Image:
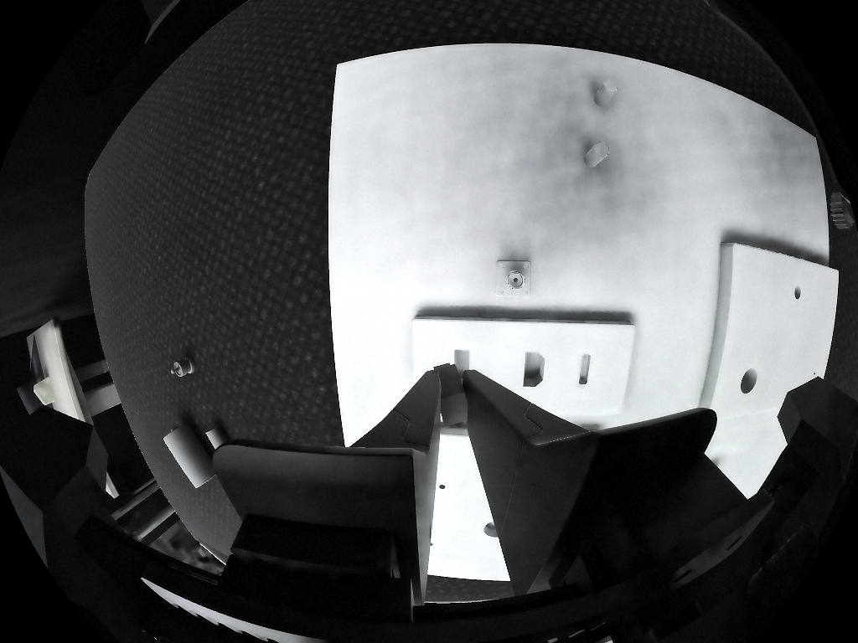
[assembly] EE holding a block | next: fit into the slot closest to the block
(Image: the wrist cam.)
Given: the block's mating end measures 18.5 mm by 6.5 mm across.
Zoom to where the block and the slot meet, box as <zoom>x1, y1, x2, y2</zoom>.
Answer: <zoom>360, 310, 520, 470</zoom>
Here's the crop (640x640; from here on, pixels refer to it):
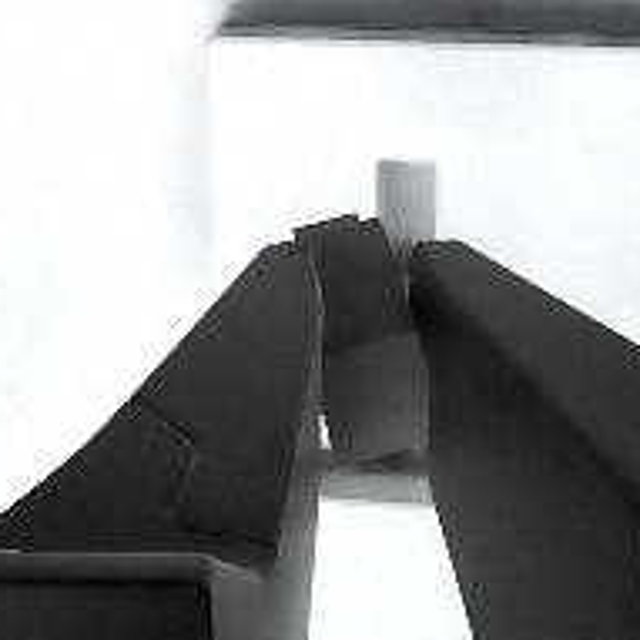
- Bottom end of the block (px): (346, 307)
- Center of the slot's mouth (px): (405, 233)
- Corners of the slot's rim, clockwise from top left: (376, 158), (437, 160), (432, 305), (374, 302)
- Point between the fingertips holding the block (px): (347, 300)
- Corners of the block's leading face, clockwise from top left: (291, 228), (356, 211), (399, 381), (337, 398)
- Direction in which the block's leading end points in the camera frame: [-0.04, -0.09, 1.00]
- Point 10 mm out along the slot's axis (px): (398, 260)
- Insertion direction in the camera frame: [0.19, -0.19, 0.96]
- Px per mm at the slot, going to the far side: 7.4
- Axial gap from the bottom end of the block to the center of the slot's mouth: 36.2 mm
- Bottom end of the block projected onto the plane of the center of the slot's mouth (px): (384, 197)

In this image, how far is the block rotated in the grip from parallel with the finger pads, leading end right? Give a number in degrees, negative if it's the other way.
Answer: 0

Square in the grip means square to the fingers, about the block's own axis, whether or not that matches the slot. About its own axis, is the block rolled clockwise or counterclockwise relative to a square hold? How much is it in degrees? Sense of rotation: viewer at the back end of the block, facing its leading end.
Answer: 14° counterclockwise

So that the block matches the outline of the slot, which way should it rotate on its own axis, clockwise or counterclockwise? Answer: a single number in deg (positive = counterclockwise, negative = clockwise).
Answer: -15

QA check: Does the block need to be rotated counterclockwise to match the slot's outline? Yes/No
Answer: No

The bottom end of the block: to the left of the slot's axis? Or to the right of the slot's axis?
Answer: Left

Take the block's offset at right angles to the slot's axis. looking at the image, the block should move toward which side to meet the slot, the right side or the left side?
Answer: the right side

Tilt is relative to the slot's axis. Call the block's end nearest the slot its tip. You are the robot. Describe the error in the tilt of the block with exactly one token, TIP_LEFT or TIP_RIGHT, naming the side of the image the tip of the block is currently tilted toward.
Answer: TIP_LEFT

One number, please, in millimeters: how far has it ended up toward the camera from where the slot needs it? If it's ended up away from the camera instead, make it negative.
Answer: +3.8 mm

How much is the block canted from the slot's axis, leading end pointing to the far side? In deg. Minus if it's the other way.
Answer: 9

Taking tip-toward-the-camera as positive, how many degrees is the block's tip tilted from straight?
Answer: -9 degrees
